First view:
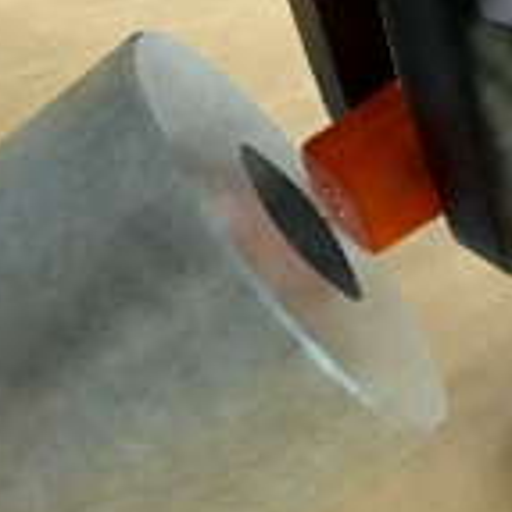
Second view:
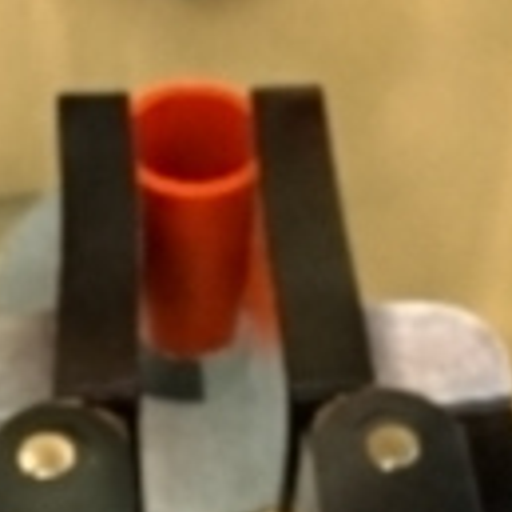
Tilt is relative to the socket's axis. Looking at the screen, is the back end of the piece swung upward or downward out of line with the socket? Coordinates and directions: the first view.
downward
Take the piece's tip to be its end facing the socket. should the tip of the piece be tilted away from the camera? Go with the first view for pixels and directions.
yes
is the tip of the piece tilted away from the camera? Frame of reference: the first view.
no
